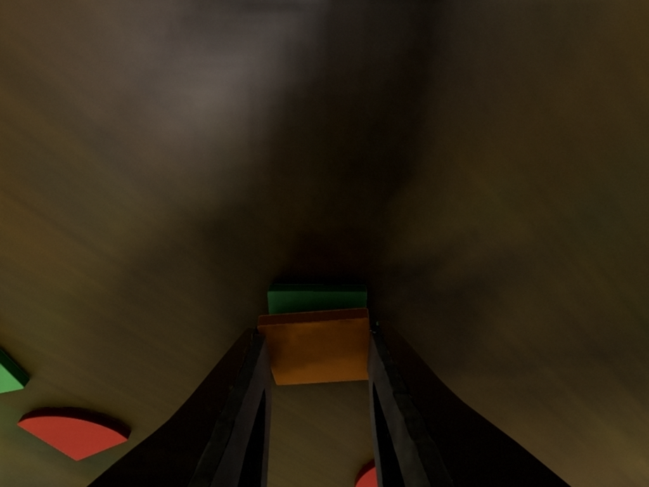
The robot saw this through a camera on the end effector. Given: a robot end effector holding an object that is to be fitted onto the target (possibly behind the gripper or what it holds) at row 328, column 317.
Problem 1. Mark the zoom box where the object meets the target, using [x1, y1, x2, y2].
[210, 230, 400, 420]
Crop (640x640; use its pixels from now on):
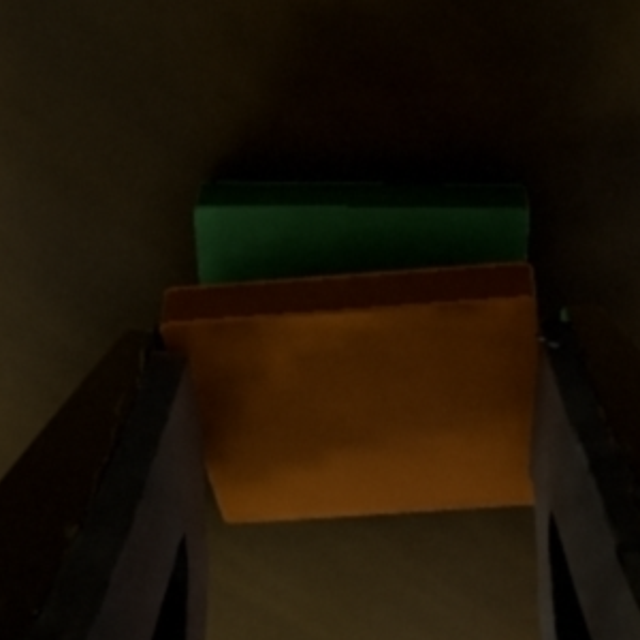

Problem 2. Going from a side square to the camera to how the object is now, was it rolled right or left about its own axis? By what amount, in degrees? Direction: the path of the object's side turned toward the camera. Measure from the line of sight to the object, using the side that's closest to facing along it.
Left, 6°

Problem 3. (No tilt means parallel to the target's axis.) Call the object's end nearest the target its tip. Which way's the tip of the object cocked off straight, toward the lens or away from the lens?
Toward

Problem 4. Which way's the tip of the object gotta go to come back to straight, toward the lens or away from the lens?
Away

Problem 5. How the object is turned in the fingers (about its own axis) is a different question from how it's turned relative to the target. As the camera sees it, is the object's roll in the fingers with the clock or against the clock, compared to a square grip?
against the clock

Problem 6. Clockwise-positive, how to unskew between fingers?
+5°

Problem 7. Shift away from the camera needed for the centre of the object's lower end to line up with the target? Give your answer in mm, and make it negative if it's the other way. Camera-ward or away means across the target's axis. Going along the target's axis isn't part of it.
3

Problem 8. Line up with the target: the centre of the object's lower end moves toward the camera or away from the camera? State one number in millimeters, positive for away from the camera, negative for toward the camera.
3

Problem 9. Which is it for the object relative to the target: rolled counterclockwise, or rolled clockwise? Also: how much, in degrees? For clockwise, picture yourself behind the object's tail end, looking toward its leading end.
Counterclockwise, 6°

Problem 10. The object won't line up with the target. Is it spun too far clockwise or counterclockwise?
It's spun 6° too far counterclockwise.
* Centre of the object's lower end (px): (366, 382)
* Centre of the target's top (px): (361, 332)
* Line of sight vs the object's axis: 55°
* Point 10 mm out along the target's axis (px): (359, 432)
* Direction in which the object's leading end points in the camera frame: [-0.01, -0.66, 0.75]
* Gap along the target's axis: 8 mm
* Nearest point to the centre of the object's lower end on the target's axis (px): (359, 409)
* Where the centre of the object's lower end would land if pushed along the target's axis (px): (368, 307)
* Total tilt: 8°
